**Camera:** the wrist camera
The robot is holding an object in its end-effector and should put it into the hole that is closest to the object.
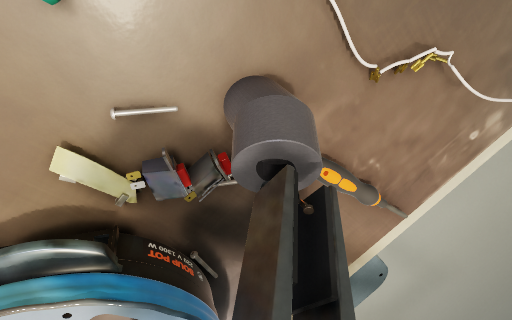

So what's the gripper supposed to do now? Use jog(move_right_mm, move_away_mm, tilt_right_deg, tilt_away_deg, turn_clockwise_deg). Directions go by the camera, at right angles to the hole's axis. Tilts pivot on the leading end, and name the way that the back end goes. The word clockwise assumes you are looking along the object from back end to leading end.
jog(-1.1, -4.1, 4, 11, 0)
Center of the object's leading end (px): (279, 194)
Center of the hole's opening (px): (276, 171)
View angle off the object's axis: 48°
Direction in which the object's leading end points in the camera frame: [0.08, -0.66, 0.75]
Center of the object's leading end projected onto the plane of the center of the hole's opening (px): (278, 175)
